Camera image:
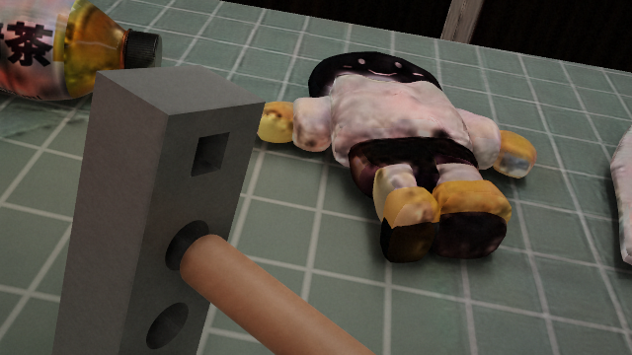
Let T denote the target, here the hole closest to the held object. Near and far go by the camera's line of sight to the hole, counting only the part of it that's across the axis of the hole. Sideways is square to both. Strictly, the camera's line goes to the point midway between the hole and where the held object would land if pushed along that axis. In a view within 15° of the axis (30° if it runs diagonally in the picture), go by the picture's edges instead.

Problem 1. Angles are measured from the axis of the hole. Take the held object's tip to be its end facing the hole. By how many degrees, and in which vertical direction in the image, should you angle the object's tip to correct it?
2° down
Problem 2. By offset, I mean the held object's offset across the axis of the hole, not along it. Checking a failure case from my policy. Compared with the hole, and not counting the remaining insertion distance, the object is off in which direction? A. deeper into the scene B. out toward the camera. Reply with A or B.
A
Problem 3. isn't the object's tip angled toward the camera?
yes
